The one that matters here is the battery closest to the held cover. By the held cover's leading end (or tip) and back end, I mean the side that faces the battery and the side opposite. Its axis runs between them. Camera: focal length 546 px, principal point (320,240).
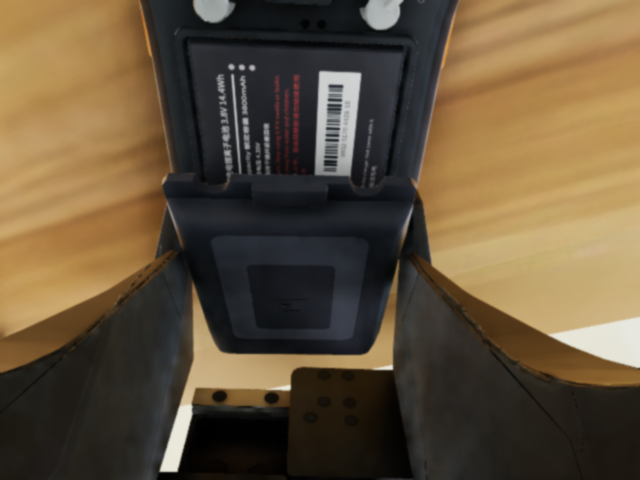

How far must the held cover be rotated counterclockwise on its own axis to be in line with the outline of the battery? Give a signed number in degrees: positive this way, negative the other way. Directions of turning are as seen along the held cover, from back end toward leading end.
-1
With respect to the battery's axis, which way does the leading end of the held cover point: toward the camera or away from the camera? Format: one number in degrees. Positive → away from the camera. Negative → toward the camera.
-9
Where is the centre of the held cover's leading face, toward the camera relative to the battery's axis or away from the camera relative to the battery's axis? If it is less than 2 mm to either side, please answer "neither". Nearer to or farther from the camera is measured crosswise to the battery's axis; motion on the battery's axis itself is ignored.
Away
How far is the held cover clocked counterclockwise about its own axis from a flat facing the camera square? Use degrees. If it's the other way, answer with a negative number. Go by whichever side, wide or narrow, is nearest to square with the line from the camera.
2
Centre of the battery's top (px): (296,174)
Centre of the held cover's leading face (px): (293,274)
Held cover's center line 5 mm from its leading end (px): (292,289)
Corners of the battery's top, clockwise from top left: (186,42), (409,53), (371,265), (216,260)
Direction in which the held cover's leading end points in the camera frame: [0.00, -0.82, 0.57]
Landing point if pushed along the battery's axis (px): (294,249)
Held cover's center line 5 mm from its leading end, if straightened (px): (292,287)
